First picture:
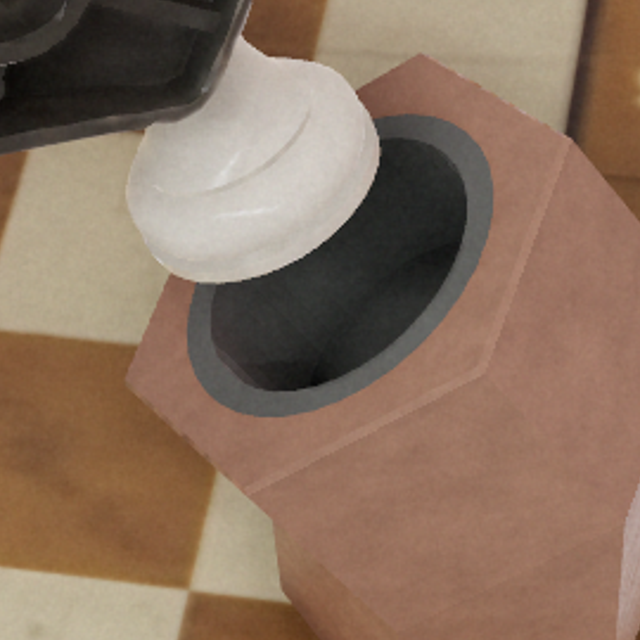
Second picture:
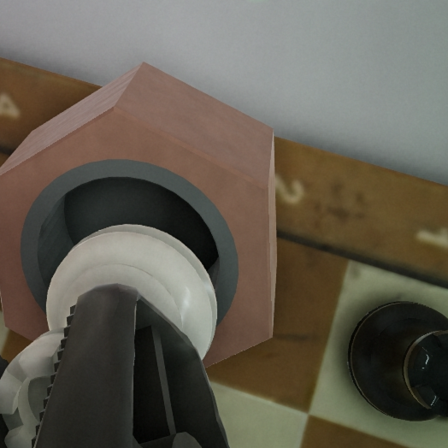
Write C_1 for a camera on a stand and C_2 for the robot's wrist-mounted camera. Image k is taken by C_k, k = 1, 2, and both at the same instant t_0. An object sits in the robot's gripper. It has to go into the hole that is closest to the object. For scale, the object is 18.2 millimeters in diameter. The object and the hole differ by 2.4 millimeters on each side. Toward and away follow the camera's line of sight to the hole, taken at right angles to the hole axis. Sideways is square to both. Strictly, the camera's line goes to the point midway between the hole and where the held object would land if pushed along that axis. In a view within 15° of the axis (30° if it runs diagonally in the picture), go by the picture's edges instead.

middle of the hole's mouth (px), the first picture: x=335, y=262
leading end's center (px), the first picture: x=265, y=193
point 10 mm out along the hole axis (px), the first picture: x=259, y=183
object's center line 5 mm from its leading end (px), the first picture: x=235, y=143
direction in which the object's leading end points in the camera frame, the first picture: [0.42, 0.62, 0.66]
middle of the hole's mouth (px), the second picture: x=126, y=262
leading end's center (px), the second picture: x=136, y=302
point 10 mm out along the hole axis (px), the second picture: x=109, y=304
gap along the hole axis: 11.7 mm
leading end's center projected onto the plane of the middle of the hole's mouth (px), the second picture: x=153, y=253
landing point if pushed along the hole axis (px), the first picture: x=354, y=286
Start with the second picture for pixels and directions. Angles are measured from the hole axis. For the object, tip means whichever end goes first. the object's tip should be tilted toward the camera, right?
yes
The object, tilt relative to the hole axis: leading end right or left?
right
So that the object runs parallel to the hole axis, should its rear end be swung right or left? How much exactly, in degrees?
7° right
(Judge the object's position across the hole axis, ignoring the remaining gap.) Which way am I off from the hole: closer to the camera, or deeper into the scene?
Closer to the camera.
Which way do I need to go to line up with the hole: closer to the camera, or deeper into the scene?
Deeper into the scene.
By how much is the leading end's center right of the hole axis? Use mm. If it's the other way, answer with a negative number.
+2.7
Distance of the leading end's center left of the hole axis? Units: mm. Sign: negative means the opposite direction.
-2.7
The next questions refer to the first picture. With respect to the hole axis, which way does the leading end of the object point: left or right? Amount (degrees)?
11° left
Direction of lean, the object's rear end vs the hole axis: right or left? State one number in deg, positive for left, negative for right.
-11
